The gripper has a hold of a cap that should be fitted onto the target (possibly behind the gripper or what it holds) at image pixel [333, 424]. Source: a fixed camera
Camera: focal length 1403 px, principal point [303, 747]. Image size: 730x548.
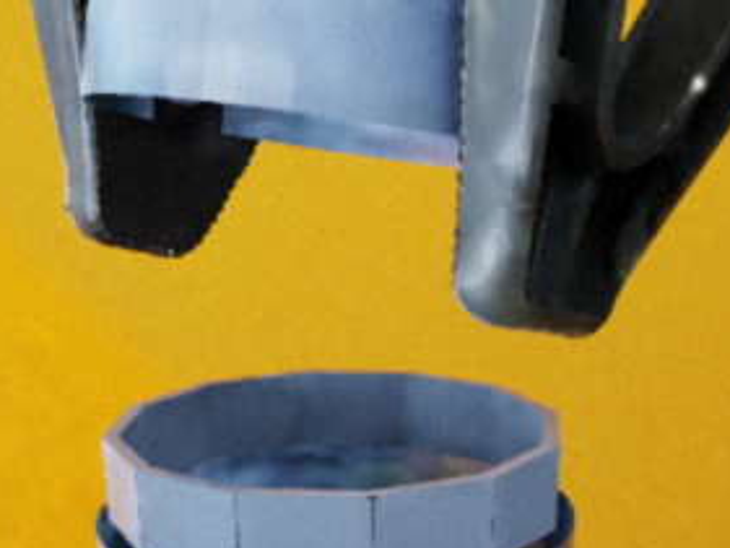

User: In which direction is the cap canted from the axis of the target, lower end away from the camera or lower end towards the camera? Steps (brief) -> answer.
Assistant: If it were straight, the cap would be seen about 85° from end-on
It's seen about 94° from end-on
Its tail end leans 94 - 85 = 9° away from the camera, so its lower end points towards the camera
Final answer: Towards

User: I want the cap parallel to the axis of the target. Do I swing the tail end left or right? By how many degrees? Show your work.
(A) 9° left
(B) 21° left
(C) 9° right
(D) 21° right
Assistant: Lower end at [344, 140]
10 mm back along its center line: [362, 12]
If it were straight, that would be at [343, 10]
The difference has a component of 18.9 px right
At about 11.96 px/mm, that's 18.9 / 11.96 = 1.6 mm
Its tail end leans asin(1.6 / 10) = 9° that way, so its lower end points left
Final answer: A

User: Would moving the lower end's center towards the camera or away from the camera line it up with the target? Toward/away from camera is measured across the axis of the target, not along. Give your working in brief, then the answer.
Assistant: Lower end at [344, 140], target at [333, 424]
Gap along the axis ≈ 23.8 mm
Pushed straight on, it lands at [346, 413]
Its miss has a component of 10.8 px away from the camera
Scale that way ≈ 2.91 px/mm
Offset = 10.8 / 2.91 = 3.7 mm
Final answer: Towards

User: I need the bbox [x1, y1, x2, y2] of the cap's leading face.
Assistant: [80, 93, 604, 180]

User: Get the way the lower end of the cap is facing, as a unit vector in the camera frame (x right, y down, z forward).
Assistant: [-0.14, 0.93, 0.34]

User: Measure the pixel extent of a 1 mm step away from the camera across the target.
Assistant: 3.0

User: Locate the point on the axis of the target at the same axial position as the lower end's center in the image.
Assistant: [329, 145]
